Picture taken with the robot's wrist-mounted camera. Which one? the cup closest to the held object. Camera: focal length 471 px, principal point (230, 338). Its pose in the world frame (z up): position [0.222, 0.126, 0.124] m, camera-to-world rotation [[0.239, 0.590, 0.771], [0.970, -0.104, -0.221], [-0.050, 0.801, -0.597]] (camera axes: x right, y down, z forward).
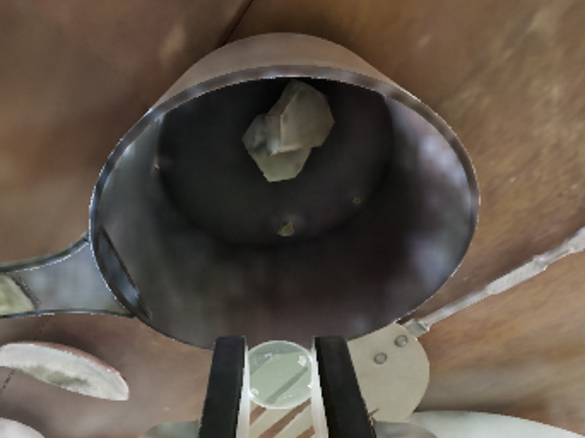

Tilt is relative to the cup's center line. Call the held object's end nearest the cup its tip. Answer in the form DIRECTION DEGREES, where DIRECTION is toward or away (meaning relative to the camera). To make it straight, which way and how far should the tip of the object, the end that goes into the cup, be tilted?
toward 15
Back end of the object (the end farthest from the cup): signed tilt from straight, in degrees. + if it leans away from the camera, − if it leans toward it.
-15°
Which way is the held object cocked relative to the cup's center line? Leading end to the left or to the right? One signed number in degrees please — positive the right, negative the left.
-1
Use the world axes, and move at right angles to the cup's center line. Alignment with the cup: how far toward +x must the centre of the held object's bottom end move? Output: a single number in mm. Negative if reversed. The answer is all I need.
-15.7
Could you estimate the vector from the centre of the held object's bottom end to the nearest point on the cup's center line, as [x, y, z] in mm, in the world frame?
[-15.7, 2.6, 0.0]
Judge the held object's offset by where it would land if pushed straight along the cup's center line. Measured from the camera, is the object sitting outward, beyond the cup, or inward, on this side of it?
Outward
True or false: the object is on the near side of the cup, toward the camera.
False
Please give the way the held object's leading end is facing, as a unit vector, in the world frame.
[0.25, -0.05, -0.97]
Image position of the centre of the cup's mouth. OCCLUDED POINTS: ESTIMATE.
(277, 257)
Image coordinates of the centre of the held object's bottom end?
(278, 365)
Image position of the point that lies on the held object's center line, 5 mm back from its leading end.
(278, 380)
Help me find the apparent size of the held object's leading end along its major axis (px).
75
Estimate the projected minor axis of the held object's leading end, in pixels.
56
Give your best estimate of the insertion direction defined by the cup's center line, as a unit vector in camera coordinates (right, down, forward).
[0.05, -0.80, 0.60]
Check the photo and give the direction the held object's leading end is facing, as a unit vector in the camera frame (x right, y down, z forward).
[0.06, -0.62, 0.78]
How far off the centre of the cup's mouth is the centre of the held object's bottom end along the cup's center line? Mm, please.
20.5 mm
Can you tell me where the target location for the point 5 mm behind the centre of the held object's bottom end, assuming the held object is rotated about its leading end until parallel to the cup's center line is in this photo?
(278, 383)
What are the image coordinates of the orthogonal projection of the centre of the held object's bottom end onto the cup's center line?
(278, 324)
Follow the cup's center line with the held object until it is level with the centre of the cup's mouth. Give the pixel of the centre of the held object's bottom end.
(277, 301)
